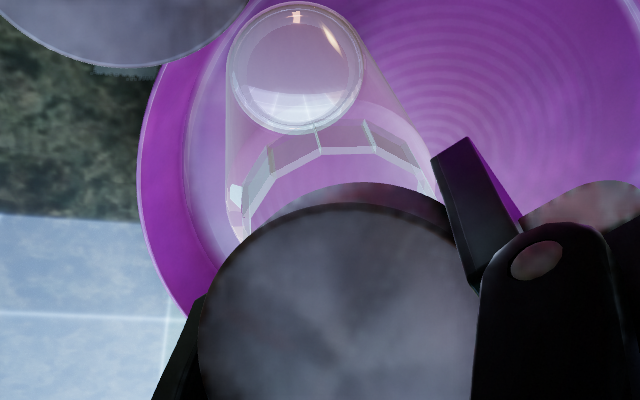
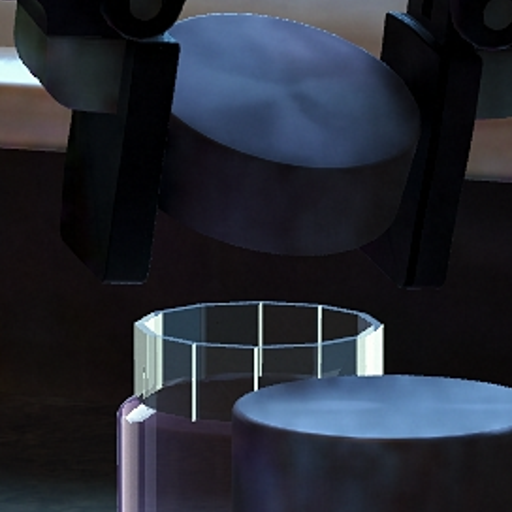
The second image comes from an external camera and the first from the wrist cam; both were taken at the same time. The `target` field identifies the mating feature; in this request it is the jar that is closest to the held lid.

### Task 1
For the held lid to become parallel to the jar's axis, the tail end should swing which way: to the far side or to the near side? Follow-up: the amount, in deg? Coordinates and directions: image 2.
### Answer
23° to the far side
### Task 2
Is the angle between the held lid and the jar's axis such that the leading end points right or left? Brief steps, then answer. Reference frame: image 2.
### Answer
Leading end at (258, 173)
10 mm back along its center line: (273, 117)
If it were straight, that would be at (258, 106)
The difference has a component of 15.2 px right
At about 6.77 px/mm, that's 15.2 / 6.77 = 2.2 mm
Its tail end leans asin(2.2 / 10) = 13° that way, so its leading end points left
Answer: left
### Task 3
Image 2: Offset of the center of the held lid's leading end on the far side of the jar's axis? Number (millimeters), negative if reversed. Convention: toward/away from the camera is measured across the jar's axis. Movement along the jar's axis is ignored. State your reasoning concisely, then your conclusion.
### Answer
Image 2: leading end at (258, 173), jar at (258, 324)
Image 1: leading end at (367, 320), jar at (342, 235)
Let g be the gap along the axis, d the offset away from image 2's camera, and s the offset to the right in image 2
s ≈ -0.1 mm
In image 2 it looks 22.4 mm out along the axis: 0.98 g + 0.19 d = 22.4
In image 1 it looks 13.3 mm out along the axis: 0.58 g + 0.81 d = 13.3
Solving: g = 22.8 mm, d = 0.1 mm
Answer: 0.1
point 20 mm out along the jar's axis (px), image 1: (362, 308)
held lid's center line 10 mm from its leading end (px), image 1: (357, 349)
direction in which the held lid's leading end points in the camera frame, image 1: [0.20, -0.21, 0.96]
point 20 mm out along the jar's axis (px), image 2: (259, 192)
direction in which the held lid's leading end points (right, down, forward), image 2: [-0.21, 0.81, 0.55]
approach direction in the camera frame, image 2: [0.00, 0.98, 0.19]
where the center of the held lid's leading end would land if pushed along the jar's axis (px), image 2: (258, 323)
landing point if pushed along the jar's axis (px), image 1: (343, 236)
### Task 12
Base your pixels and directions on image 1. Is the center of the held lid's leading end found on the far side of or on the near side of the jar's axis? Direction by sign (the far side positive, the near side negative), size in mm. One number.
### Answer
0.2
